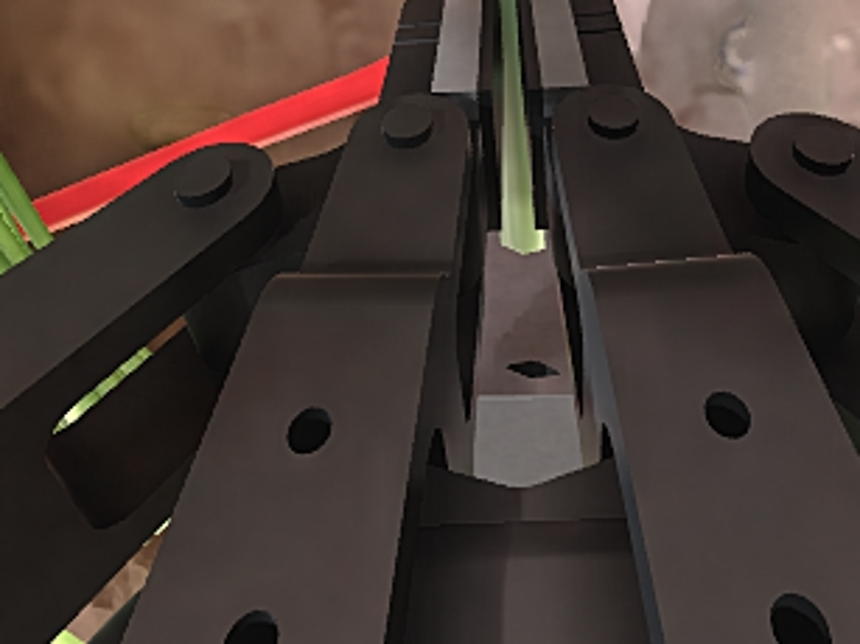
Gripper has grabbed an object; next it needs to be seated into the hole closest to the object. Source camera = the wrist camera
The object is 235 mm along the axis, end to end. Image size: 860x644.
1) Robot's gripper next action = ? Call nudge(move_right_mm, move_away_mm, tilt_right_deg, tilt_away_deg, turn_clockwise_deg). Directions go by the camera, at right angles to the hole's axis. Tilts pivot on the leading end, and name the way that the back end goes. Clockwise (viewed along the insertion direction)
nudge(-2.2, -0.2, 1, 0, 0)
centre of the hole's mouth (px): [532, 369]
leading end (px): [526, 254]
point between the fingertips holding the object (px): [508, 24]
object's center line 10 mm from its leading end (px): [518, 206]
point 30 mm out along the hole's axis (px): [510, 232]
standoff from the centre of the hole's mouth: 24.9 mm
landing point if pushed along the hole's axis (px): [544, 366]
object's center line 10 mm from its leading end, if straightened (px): [519, 206]
